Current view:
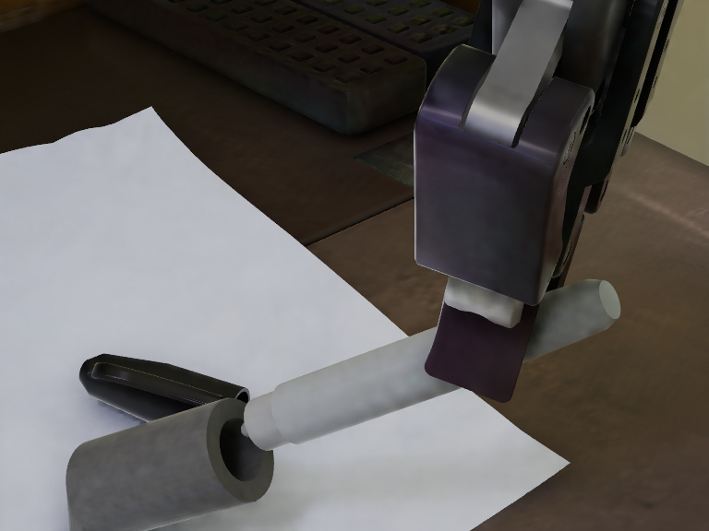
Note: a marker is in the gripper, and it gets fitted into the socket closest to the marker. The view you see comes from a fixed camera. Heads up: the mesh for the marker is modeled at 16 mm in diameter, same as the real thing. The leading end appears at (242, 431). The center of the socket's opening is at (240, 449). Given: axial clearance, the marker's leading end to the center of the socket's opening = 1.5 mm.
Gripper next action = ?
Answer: Swing the marker's back end 2° toward the bottom of the picture, pivoting on its leading end. Shift the marker 0.004 m toward the bottom of the picture and 0.001 m toward the viewer. Then slide it straight in.
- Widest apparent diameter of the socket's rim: 66 px
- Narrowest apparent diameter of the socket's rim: 40 px
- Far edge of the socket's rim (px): (259, 444)
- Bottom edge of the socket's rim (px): (250, 481)
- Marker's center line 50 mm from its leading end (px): (400, 375)
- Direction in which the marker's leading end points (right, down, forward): [-0.78, 0.32, 0.53]
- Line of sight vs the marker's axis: 52°
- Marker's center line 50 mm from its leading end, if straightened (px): (403, 383)
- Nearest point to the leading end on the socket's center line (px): (245, 448)
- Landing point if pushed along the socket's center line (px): (238, 432)
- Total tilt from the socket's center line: 2°
